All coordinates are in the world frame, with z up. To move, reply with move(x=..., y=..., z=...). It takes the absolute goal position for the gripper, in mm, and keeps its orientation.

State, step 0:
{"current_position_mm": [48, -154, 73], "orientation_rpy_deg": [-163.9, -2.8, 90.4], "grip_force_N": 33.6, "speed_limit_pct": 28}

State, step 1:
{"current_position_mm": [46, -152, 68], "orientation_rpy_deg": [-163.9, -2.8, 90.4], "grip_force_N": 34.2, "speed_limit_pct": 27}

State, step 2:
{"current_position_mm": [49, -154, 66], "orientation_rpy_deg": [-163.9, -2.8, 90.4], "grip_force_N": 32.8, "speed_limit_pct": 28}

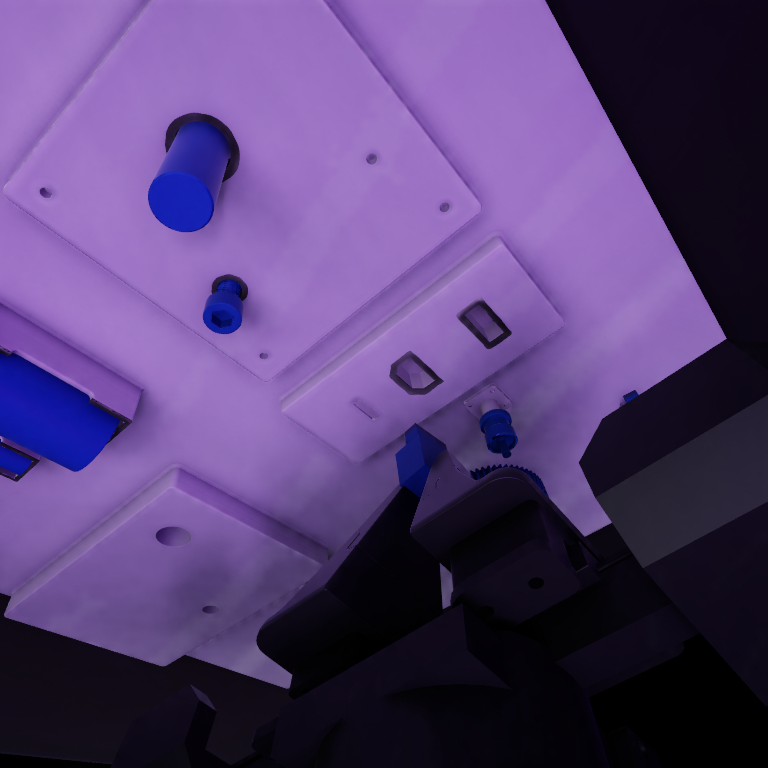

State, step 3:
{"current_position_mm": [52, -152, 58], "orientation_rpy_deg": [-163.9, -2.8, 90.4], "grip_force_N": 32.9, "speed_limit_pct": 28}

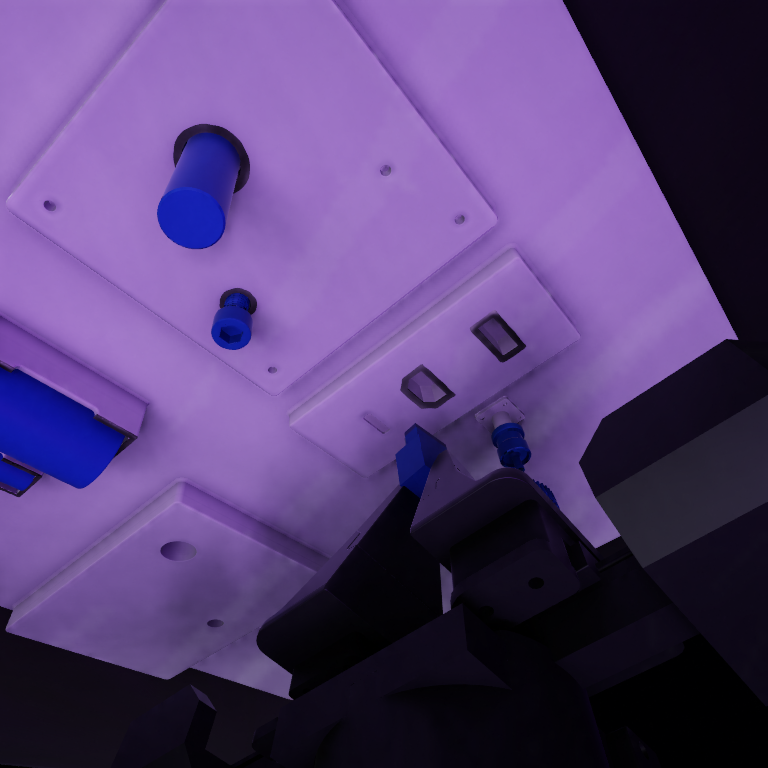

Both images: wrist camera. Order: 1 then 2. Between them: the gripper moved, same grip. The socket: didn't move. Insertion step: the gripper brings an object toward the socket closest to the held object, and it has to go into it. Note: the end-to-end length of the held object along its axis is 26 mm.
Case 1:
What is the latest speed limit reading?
28%
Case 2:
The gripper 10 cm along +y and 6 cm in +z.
move(x=52, y=-52, z=118)
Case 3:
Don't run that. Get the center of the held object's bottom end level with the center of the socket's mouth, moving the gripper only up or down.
move(x=52, y=-152, z=30)
